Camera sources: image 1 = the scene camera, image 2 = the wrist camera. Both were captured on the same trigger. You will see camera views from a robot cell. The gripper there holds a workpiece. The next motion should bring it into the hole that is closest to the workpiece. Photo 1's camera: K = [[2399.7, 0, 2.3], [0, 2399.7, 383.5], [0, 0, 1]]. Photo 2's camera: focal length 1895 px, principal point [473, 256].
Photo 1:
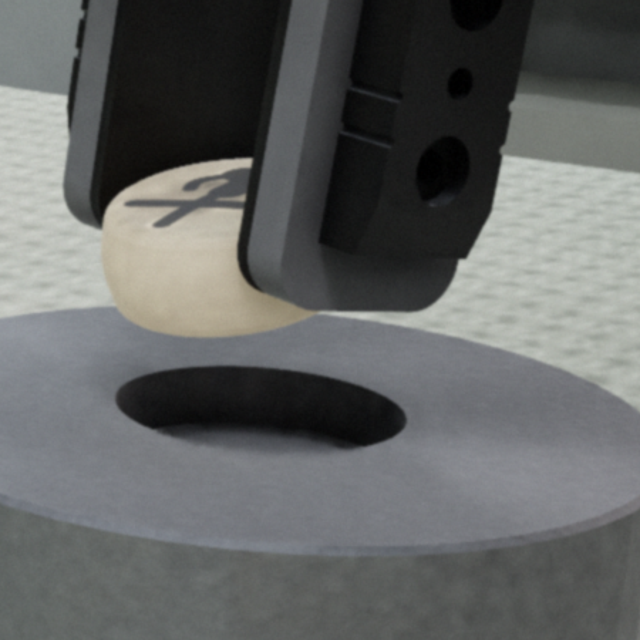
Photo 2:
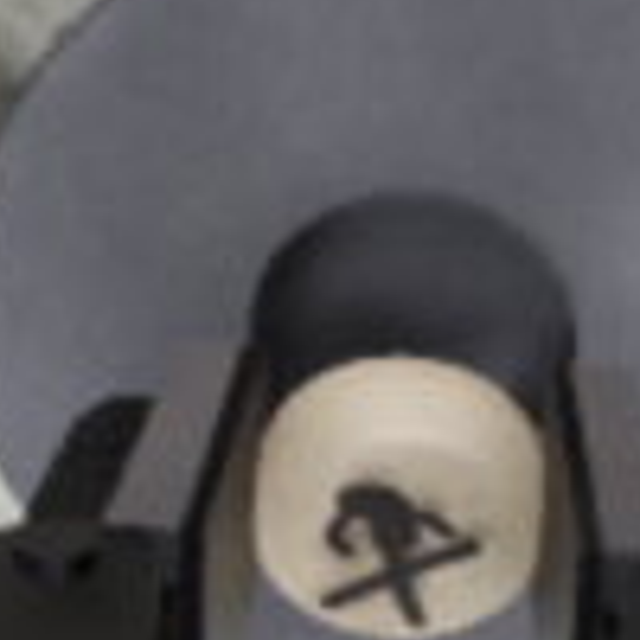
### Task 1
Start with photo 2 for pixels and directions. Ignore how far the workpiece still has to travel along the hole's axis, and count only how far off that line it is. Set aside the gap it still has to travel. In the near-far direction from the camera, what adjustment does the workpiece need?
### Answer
Move it nearer the camera.

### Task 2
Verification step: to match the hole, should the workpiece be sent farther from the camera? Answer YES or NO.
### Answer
NO

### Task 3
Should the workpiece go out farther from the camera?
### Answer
No

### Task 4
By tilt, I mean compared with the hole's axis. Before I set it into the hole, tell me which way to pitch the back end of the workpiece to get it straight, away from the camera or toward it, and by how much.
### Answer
Toward the camera by 12°

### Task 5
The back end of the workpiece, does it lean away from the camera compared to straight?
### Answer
Yes
